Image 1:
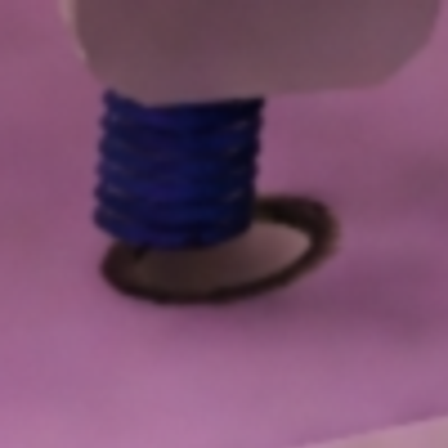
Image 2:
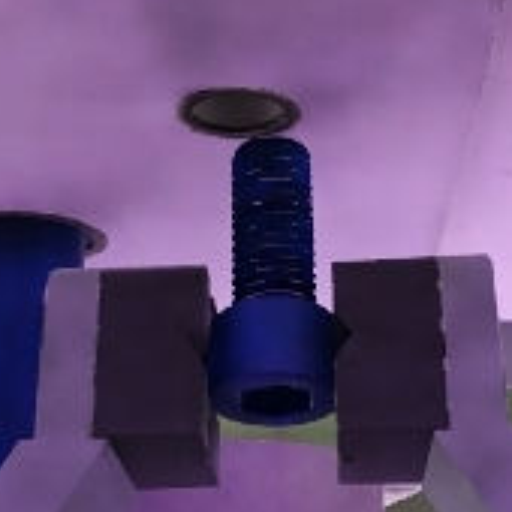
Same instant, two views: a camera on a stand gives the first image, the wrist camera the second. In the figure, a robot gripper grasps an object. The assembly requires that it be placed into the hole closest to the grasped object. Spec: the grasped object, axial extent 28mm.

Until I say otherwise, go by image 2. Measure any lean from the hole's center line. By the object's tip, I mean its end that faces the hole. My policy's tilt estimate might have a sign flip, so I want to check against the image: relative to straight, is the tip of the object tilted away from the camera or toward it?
The tip is tilted away from the camera.

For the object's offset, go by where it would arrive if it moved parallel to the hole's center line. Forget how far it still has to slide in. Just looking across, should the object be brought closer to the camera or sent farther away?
closer

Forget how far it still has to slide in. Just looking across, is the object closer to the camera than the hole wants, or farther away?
farther away

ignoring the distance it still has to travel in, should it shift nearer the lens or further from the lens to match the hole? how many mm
nearer the lens, 2.4 mm

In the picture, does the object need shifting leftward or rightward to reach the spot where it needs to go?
It needs shifting leftward.

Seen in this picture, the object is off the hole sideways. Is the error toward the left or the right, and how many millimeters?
Toward the right, 3.5 mm

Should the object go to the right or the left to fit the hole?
It should go to the left.
